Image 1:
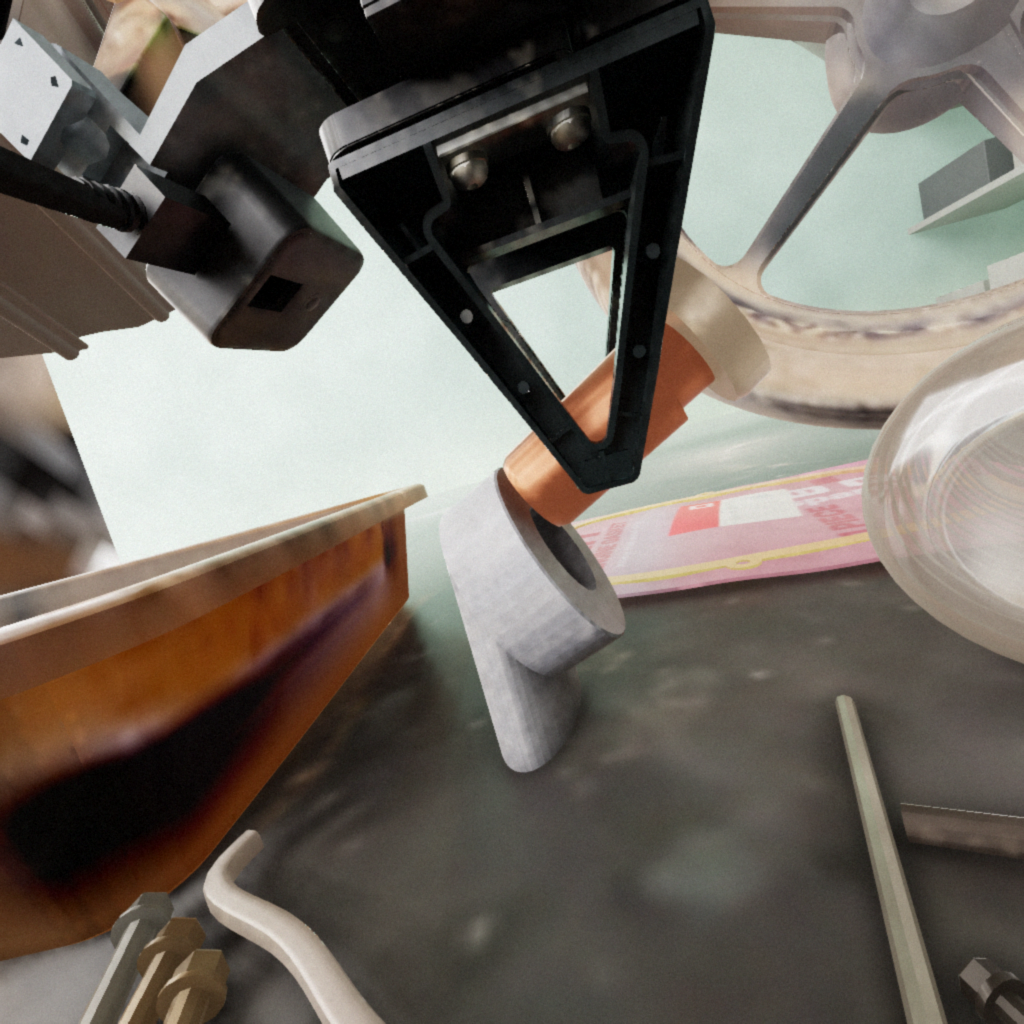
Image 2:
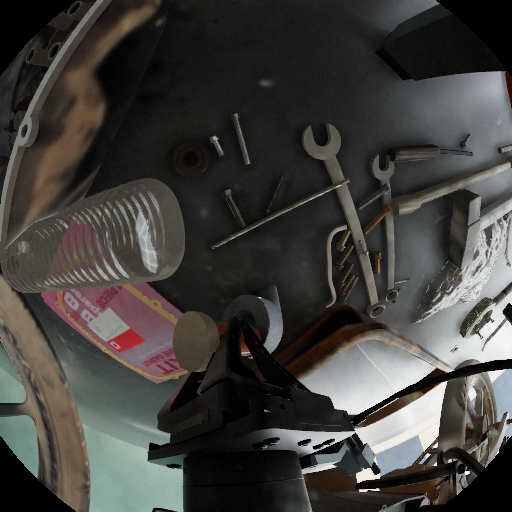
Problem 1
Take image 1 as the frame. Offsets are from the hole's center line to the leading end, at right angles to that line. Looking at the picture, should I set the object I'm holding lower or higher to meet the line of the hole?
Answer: lower

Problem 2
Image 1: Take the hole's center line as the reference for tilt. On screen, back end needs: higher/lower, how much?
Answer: Lower, 4°

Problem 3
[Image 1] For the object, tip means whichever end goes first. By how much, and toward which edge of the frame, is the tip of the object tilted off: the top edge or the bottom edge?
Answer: 4° toward the bottom edge

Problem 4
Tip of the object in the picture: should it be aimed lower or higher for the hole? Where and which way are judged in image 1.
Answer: higher

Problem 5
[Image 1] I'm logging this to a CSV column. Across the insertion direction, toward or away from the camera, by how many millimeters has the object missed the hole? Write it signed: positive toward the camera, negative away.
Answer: 5.9
